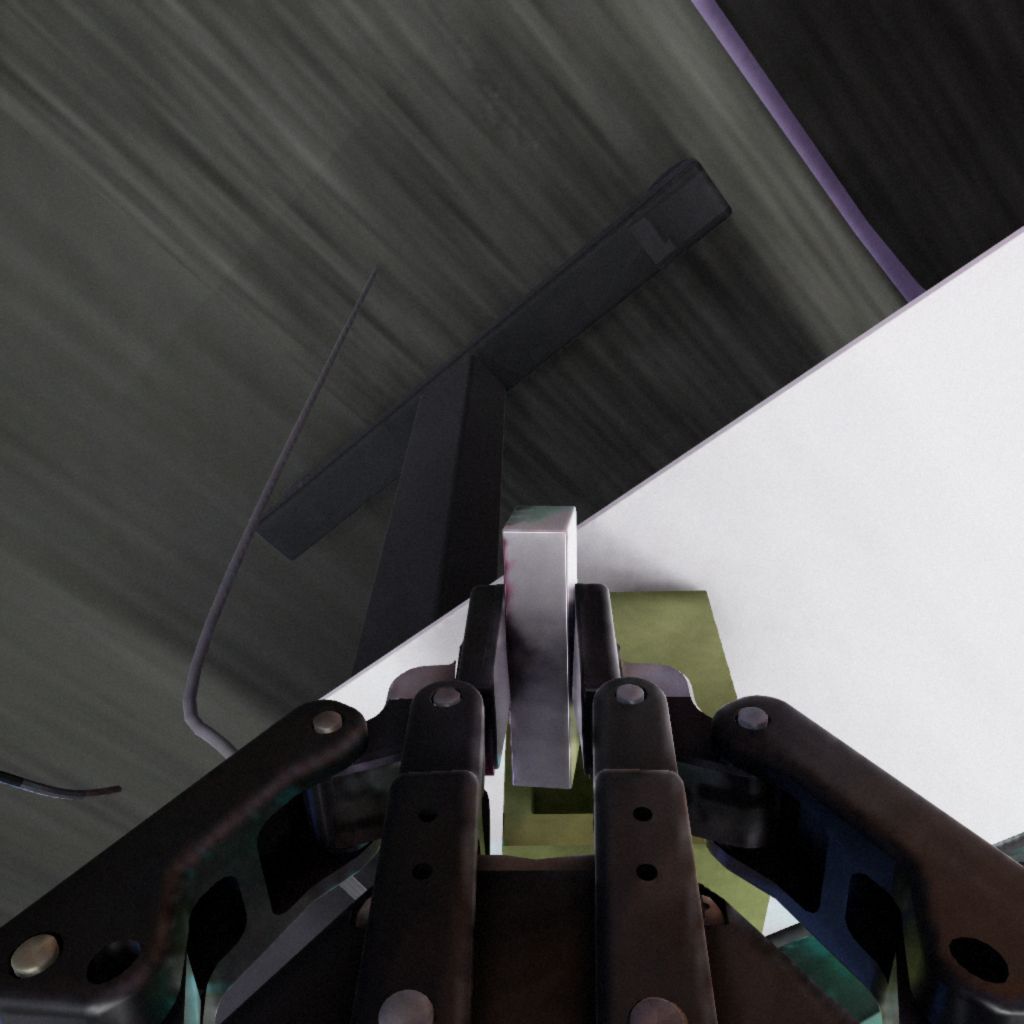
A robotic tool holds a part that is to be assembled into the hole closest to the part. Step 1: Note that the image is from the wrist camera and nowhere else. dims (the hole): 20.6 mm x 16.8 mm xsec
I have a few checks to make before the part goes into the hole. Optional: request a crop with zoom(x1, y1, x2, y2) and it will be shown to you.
zoom(370, 510, 800, 940)
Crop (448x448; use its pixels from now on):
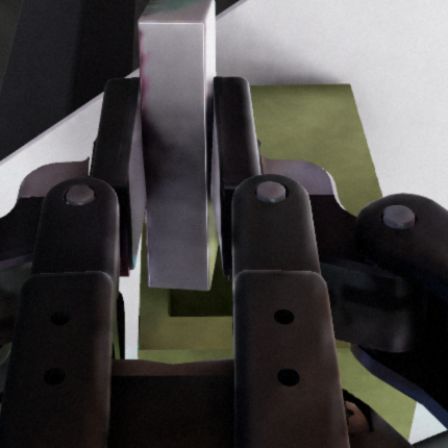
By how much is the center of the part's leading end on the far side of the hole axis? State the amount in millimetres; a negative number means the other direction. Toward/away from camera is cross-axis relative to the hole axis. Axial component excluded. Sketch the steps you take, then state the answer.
Leading end at (184,267), hole at (206,276)
Gap along the axis ≈ 5.2 mm
Pushed straight in, it lands at (184,283)
Its miss has a component of 6.6 px nearer to the camera
Scale that way ≈ 3.71 px/mm
Offset = 6.6 / 3.71 = 1.8 mm
Answer: -1.8
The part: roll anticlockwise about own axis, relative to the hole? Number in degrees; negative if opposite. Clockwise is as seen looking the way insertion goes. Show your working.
Across its leading end, its midline runs from (154,264) to (214,269)
Matched to the hole, that would run from (154,267) to (214,266)
So it's rolled about 9° clockwise
Answer: -9
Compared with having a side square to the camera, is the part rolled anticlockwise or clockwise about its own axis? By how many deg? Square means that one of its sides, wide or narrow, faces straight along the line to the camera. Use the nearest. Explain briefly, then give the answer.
Across its leading end, its midline runs from (154,264) to (214,269)
Square to the camera, that would run from (154,267) to (214,266)
So it's rolled about 9° clockwise
Answer: 9° clockwise
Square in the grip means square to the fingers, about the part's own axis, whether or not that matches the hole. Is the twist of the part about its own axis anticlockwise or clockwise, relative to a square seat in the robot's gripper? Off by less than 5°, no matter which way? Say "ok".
clockwise
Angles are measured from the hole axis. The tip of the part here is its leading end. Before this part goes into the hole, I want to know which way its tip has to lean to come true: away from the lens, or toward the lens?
Away from the lens
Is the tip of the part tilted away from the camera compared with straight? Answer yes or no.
no
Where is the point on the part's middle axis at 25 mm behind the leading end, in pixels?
(181,161)
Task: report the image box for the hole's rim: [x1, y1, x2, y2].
[167, 240, 248, 317]
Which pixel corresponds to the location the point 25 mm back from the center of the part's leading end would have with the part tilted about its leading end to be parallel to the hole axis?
(182,181)
